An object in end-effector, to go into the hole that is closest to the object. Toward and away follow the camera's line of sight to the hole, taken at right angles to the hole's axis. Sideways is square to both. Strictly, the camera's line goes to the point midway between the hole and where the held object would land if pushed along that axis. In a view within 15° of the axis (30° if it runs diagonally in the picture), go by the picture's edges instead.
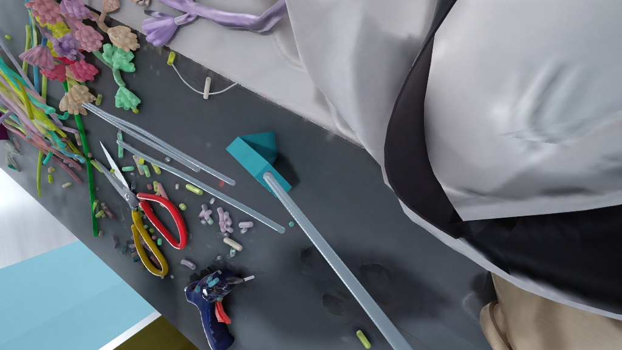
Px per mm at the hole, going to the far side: 1.0
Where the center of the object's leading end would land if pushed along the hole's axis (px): (265, 173)
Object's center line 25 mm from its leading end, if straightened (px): (283, 190)
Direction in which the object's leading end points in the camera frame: [-0.55, -0.57, 0.62]
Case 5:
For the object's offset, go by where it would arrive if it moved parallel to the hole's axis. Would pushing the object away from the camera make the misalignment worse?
No
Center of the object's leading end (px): (265, 174)
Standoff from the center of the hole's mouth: 1 mm
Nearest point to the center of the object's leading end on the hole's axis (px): (268, 176)
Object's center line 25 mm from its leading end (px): (281, 194)
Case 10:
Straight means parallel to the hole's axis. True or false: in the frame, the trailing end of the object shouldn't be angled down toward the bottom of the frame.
True
